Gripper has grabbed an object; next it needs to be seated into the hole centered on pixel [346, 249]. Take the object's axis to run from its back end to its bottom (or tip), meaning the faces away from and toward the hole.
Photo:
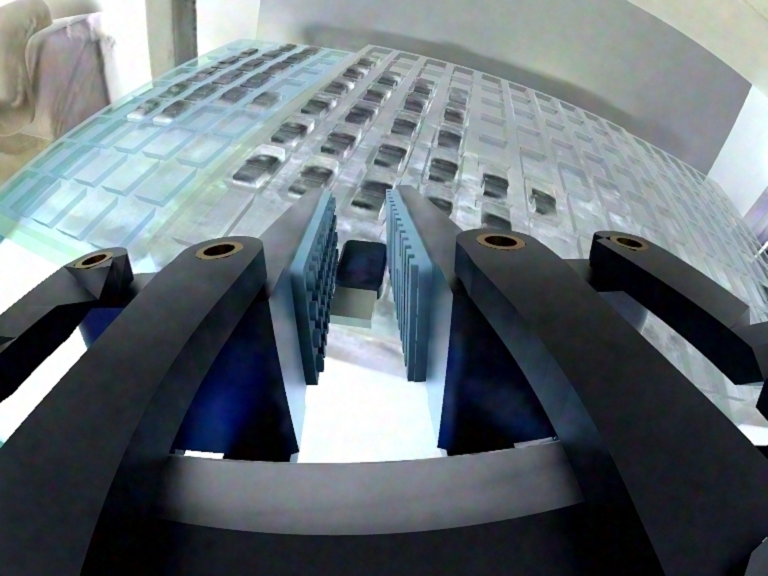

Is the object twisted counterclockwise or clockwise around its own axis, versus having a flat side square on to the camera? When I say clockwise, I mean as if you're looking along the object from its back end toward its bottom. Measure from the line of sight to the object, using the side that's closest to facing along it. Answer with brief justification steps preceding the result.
Across its bottom, its midline runs from (336, 286) to (383, 291)
Square to the camera, that would run from (336, 290) to (383, 287)
So it's rolled about 14° clockwise
=> Clockwise
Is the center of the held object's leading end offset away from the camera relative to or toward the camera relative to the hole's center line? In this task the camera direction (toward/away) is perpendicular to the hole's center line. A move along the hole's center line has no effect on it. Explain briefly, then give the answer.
Bottom at (359, 288), hole at (346, 249)
Gap along the axis ≈ 5.4 mm
Pushed straight in, it lands at (357, 299)
Its miss has a component of 48.3 px toward the camera
Scale that way ≈ 2.21 px/mm
Offset = 48.3 / 2.21 = 21.9 mm
=> Toward
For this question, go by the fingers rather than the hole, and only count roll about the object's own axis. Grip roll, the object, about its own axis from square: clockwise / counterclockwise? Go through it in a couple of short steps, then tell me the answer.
Across its bottom, its midline runs from (336, 286) to (383, 291)
Square in the fingers, that would run from (336, 289) to (383, 287)
So it's rolled about 11° clockwise
=> Clockwise
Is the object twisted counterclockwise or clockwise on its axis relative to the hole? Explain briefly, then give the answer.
Across its bottom, its midline runs from (336, 286) to (383, 291)
Matched to the hole, that would run from (337, 284) to (382, 293)
So it's rolled about 5° counterclockwise
=> Counterclockwise
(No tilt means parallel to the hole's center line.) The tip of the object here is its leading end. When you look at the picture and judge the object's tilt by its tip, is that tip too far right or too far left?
The tip is too far right.
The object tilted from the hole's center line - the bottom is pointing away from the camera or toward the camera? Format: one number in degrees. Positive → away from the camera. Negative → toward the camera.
+2
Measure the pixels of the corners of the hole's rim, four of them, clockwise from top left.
(335, 213), (384, 226), (359, 292), (302, 275)
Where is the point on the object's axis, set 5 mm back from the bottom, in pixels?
(358, 278)
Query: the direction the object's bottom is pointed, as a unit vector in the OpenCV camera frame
[-0.01, 0.62, 0.79]
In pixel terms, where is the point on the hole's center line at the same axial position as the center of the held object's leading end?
(347, 238)
